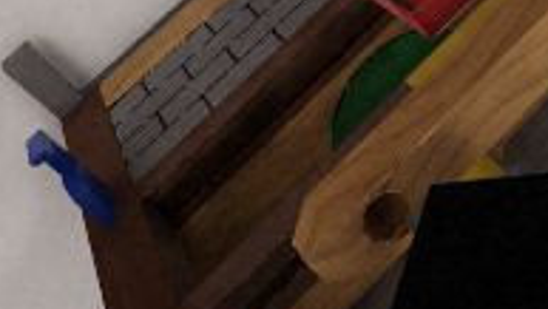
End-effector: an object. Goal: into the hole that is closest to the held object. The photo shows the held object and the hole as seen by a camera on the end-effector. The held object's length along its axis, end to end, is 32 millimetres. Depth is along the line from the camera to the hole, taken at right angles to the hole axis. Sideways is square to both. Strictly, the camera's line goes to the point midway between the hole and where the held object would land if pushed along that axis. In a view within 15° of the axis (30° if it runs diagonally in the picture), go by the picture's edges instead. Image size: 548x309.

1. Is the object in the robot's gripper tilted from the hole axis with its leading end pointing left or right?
Left

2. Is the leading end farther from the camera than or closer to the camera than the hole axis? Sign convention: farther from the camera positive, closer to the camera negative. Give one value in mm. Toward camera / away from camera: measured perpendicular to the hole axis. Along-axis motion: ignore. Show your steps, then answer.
Leading end at (412, 222), hole at (387, 215)
Gap along the axis ≈ 4.2 mm
Pushed straight in, it lands at (396, 205)
Its miss has a component of 0.2 px closer to the camera
Scale that way ≈ 6.31 px/mm
Offset = 0.2 / 6.31 = 0.0 mm
Final answer: 0.0

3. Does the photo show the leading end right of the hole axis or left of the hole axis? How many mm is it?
1.7 mm right
